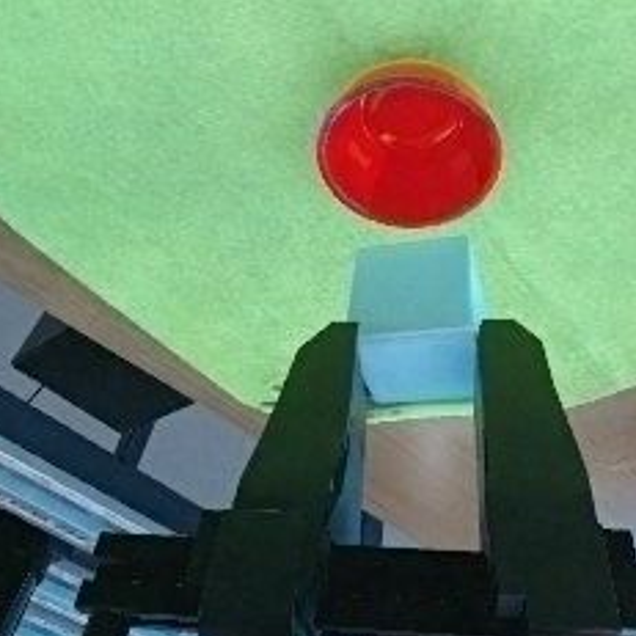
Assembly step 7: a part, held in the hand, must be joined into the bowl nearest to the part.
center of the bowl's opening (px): (407, 160)
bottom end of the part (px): (422, 275)
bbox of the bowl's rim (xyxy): [325, 87, 492, 222]
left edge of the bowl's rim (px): (324, 154)
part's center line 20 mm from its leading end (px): (420, 354)
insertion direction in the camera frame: [0.10, -0.60, 0.79]
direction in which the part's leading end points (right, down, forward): [0.08, -0.65, 0.75]
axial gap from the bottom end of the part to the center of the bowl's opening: 31.8 mm
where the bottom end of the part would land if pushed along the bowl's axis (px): (426, 186)
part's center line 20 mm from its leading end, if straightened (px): (418, 350)
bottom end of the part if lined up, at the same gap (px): (399, 247)
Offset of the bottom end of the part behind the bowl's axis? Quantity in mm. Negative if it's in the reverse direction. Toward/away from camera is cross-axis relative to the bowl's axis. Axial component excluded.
7.9
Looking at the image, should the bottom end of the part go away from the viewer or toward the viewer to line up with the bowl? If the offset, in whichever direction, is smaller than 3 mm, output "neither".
toward
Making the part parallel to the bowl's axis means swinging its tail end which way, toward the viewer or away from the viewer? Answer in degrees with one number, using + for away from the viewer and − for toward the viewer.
-4
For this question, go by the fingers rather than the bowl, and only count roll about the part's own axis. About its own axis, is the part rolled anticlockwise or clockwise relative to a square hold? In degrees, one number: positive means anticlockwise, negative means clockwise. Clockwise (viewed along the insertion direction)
10
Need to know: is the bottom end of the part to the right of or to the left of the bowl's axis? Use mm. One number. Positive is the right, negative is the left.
5.2
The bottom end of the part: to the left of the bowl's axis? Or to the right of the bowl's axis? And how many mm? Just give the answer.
right, 5.2 mm
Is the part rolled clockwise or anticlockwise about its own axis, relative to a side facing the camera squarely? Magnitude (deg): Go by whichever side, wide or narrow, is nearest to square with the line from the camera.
anticlockwise, 13°
